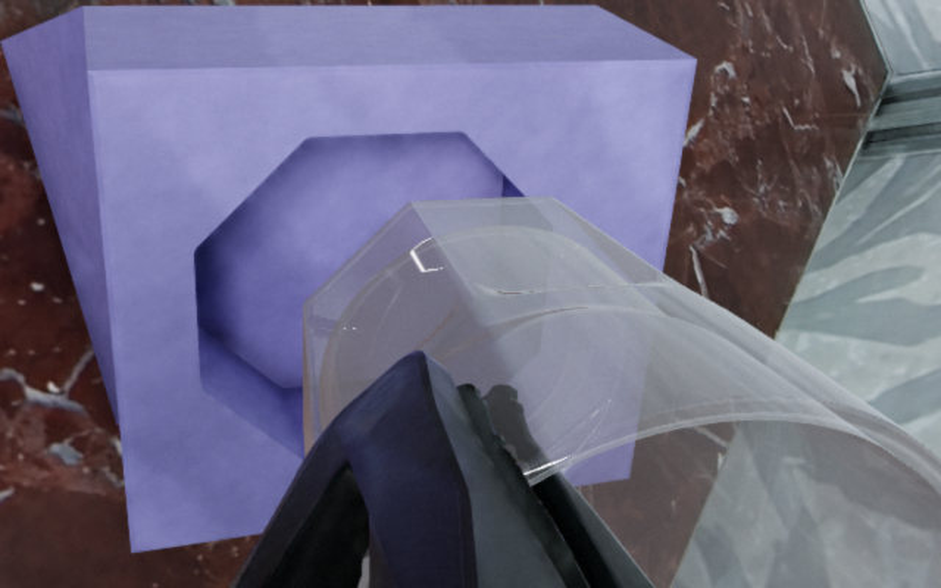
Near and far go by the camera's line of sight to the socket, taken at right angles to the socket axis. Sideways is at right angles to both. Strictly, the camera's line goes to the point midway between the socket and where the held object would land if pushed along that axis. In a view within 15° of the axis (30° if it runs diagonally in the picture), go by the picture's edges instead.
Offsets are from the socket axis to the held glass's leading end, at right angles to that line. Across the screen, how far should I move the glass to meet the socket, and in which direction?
9.9 mm to the left
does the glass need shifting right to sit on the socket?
no
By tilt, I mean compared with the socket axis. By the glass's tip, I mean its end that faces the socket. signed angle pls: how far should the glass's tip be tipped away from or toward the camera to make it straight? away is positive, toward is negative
-3°
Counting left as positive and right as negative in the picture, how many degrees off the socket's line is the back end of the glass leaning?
2°
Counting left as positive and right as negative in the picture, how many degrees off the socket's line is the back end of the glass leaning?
2°
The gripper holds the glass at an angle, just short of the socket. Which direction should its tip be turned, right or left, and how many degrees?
Left, 2 degrees
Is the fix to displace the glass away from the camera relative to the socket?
No
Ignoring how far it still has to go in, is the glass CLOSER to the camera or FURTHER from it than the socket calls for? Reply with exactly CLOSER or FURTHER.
FURTHER
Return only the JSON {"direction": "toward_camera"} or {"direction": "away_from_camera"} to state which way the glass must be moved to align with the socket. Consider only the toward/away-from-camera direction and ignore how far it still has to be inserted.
{"direction": "toward_camera"}
